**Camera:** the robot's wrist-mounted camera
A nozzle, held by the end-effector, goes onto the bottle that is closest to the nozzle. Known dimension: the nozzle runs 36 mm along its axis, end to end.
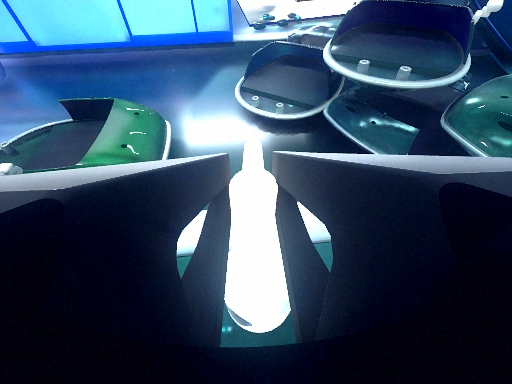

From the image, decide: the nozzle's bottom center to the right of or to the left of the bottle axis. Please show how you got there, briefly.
Bottom at (253,216), bottle at (261,253)
Gap along the axis ≈ 25.5 mm
Pushed straight on, it lands at (254,246)
Its miss has a component of 7.1 px to the left
Scale that way ≈ 2.12 px/mm
Offset = 7.1 / 2.12 = 3.3 mm
Final answer: left
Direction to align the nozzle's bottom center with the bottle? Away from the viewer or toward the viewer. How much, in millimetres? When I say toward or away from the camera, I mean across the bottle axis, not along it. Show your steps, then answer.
Bottom at (253,216), bottle at (261,253)
Gap along the axis ≈ 25.5 mm
Pushed straight on, it lands at (254,246)
Its miss has a component of 7.2 px away from the viewer
Scale that way ≈ 1.97 px/mm
Offset = 7.2 / 1.97 = 3.7 mm
Final answer: 3.7 mm toward
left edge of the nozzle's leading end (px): (231,216)
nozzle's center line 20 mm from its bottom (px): (251,181)
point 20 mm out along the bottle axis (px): (262,231)
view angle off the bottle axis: 25°
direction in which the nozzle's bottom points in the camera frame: [0.02, 0.64, 0.76]
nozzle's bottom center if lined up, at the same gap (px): (262,224)
